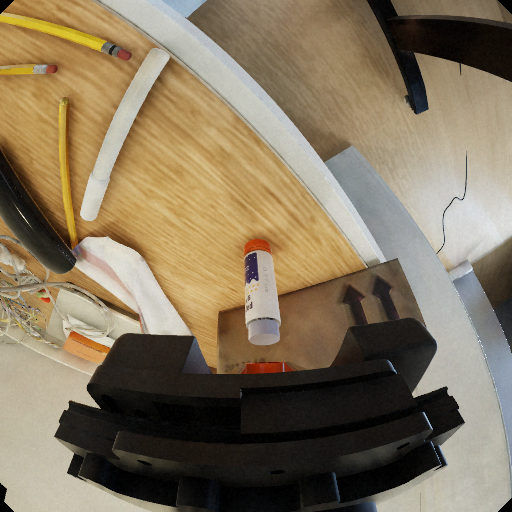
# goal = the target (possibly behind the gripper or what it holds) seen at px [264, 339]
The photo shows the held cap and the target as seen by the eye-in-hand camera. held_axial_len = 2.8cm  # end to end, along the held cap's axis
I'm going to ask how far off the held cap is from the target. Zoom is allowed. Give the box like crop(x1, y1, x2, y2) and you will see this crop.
crop(220, 290, 320, 390)
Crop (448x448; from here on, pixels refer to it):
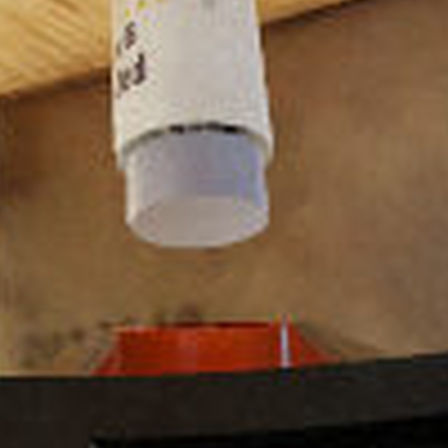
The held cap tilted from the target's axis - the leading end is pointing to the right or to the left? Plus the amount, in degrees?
Right, 1.5°
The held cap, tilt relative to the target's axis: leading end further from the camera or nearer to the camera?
Nearer
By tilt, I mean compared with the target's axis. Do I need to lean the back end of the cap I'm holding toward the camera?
Yes.
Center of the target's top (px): (199, 223)
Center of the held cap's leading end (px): (204, 325)
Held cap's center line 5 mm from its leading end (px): (205, 358)
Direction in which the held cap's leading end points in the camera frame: [-0.02, -0.92, 0.39]
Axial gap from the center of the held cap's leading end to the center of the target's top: 17.1 mm
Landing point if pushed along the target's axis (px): (198, 223)
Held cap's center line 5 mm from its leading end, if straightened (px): (205, 356)
